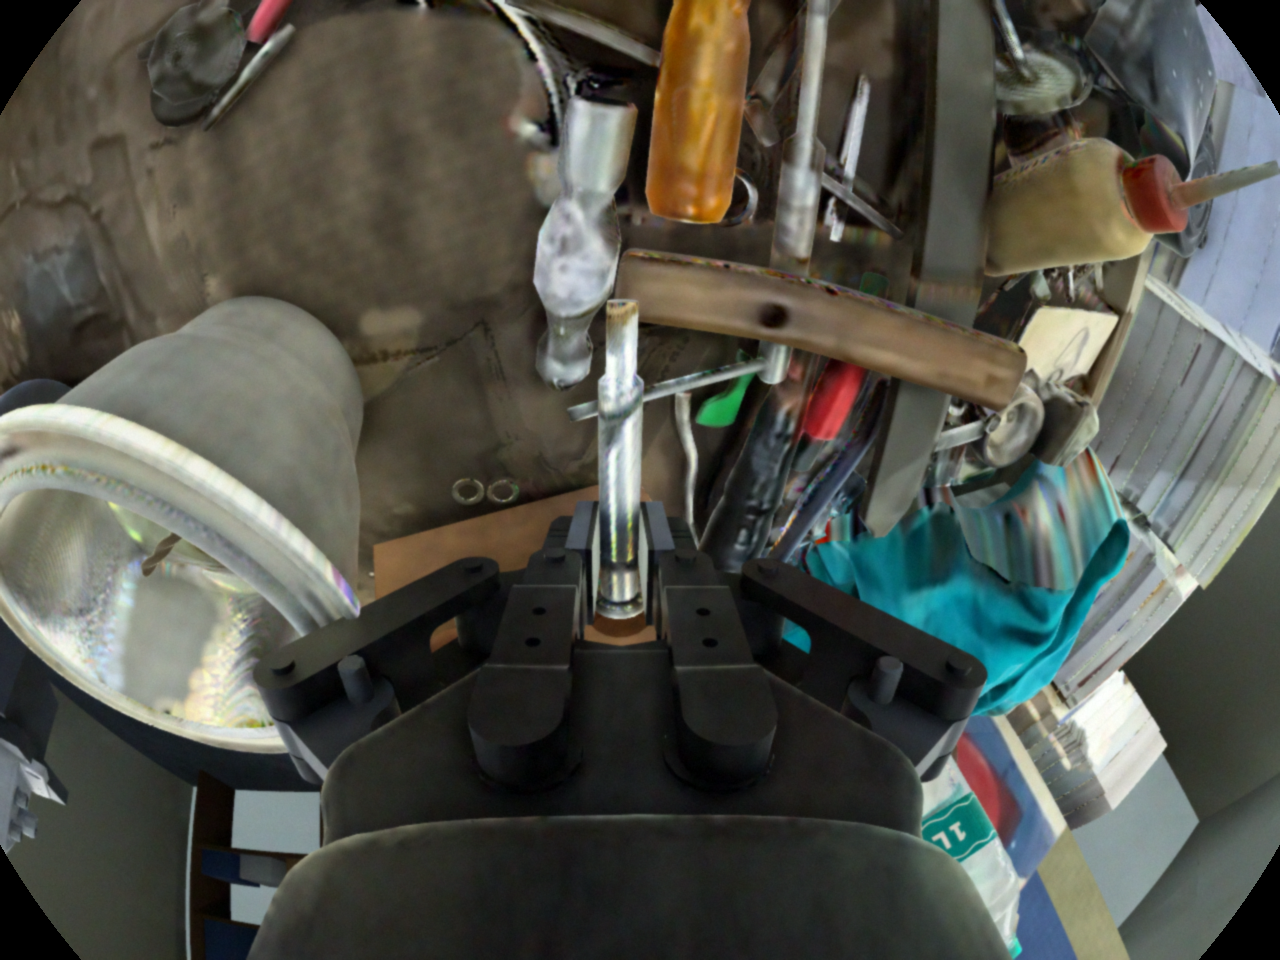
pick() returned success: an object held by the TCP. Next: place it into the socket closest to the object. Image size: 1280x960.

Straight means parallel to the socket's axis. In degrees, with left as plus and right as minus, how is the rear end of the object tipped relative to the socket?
-2°
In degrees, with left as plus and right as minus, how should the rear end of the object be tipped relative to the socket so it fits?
+2°
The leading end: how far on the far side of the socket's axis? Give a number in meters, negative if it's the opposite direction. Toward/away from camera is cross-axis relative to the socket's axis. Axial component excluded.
0.000
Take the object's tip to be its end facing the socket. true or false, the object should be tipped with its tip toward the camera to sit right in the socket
false
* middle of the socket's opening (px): (619, 608)
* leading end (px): (619, 601)
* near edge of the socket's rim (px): (620, 637)
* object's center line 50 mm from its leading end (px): (619, 466)
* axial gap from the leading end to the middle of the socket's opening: 0.004 m
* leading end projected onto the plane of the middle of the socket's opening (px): (619, 607)
